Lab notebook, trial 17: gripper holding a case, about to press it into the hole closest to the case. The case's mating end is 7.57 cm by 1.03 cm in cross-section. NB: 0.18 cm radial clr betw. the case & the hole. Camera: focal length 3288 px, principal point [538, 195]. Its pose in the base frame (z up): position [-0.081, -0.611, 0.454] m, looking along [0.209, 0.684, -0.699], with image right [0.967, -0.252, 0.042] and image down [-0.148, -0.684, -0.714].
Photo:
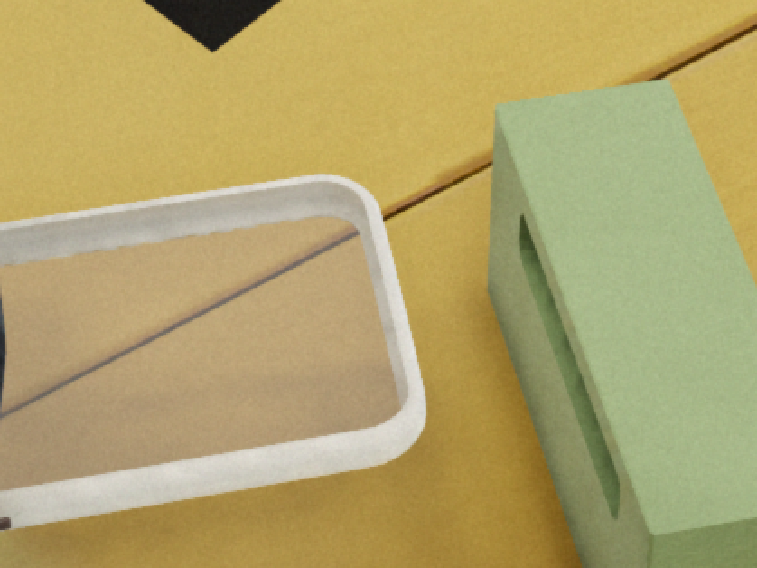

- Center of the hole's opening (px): [567, 363]
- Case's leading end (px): [403, 305]
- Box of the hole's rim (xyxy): [518, 207, 621, 530]
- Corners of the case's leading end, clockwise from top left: [376, 185], [429, 401], [431, 431], [379, 216]
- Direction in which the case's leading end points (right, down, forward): [0.98, -0.16, 0.13]
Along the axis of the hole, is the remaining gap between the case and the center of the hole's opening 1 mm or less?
No
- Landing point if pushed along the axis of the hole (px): [566, 279]
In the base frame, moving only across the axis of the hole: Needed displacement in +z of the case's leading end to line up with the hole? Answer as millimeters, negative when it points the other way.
-20
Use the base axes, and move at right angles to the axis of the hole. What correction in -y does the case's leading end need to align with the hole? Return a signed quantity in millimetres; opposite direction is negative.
+4
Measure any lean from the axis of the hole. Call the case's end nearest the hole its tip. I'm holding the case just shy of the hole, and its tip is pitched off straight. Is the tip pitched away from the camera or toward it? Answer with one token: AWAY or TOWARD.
TOWARD
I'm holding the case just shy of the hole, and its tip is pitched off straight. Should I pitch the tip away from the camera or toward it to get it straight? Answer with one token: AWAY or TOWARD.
AWAY
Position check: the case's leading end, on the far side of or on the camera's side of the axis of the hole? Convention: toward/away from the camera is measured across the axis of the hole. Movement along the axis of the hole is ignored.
Camera's side
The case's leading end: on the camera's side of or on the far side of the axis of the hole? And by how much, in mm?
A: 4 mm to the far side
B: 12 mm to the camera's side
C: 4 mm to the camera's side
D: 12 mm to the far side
B
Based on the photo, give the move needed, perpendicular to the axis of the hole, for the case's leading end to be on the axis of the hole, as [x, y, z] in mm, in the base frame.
[0.0, -4.5, -20.4]
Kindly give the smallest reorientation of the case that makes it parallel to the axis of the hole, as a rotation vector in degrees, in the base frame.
[0, 4, 3]
